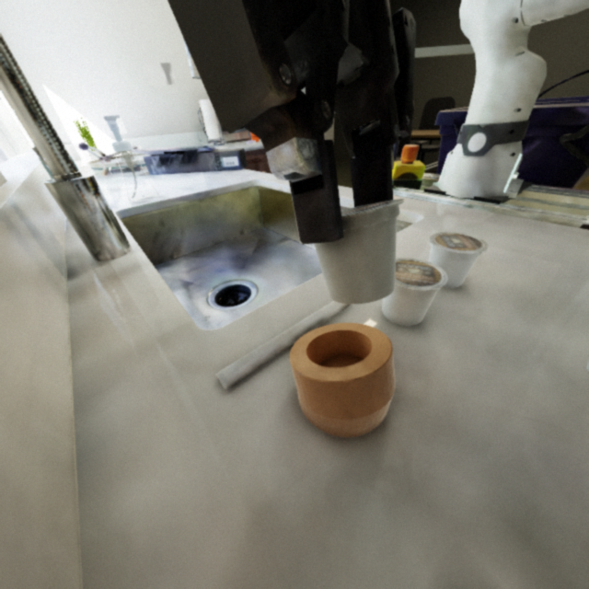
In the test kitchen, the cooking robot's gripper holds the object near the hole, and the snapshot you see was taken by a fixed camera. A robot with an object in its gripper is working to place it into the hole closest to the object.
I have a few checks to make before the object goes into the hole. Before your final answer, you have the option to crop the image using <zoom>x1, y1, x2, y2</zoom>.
<zoom>220, 170, 510, 460</zoom>
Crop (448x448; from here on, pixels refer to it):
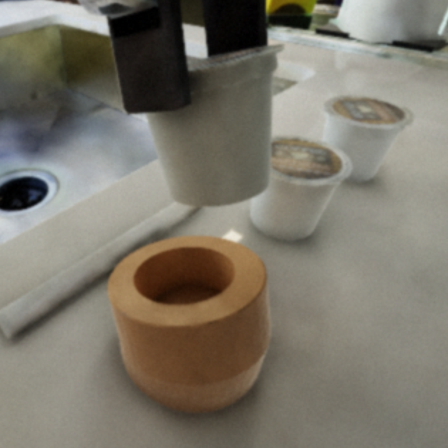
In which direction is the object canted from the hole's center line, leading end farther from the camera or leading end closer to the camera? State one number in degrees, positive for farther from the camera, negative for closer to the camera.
1
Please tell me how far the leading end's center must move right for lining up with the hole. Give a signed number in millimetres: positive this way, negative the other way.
-18
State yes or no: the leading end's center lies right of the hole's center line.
yes
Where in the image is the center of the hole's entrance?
(182, 272)
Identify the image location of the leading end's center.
(217, 187)
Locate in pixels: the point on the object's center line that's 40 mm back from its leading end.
(202, 77)
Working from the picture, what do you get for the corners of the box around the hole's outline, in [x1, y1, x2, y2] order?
[133, 247, 235, 304]
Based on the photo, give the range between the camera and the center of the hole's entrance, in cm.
15.5 cm
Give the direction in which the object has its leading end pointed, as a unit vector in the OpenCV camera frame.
[0.22, 0.92, 0.34]
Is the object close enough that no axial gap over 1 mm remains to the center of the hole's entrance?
no
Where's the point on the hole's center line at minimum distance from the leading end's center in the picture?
(169, 195)
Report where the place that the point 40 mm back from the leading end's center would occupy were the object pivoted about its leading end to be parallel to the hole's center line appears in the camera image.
(203, 77)
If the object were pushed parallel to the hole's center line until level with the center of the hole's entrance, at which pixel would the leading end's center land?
(227, 265)
